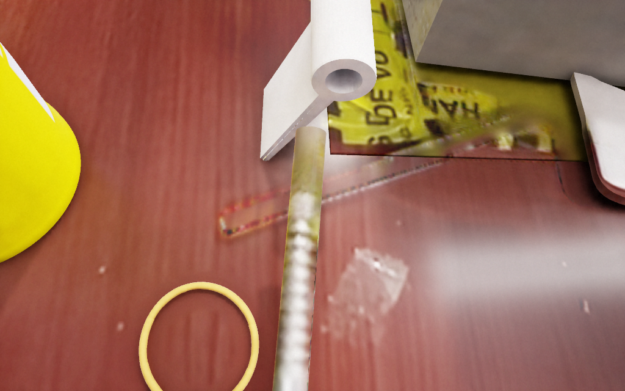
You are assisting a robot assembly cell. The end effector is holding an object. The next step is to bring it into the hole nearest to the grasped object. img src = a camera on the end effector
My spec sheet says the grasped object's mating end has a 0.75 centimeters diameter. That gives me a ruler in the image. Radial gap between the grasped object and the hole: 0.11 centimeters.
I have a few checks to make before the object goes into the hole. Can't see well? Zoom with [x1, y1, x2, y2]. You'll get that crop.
[180, 0, 460, 280]
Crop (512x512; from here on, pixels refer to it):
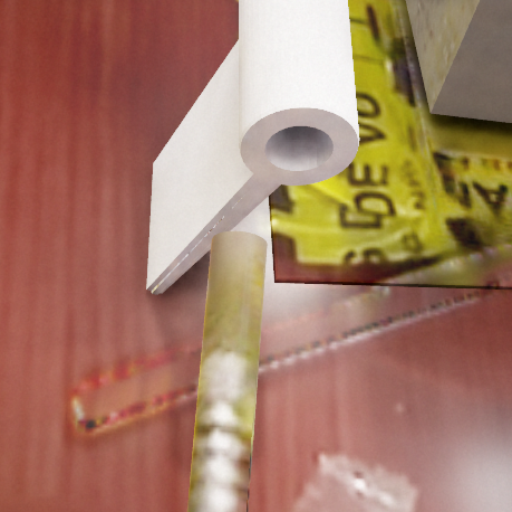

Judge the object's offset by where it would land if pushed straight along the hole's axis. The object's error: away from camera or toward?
Toward the camera.

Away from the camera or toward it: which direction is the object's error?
Toward the camera.

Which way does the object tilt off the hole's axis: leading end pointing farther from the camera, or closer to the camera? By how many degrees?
closer, 9°

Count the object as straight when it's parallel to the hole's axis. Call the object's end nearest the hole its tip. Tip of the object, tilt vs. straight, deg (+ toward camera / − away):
9°
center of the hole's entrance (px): (299, 149)
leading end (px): (239, 242)
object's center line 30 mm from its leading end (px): (222, 472)
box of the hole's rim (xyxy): [264, 125, 333, 170]
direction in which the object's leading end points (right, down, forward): [0.07, -0.97, 0.25]
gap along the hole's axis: 15.8 mm
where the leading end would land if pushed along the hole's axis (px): (239, 145)
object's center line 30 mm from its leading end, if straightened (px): (240, 466)
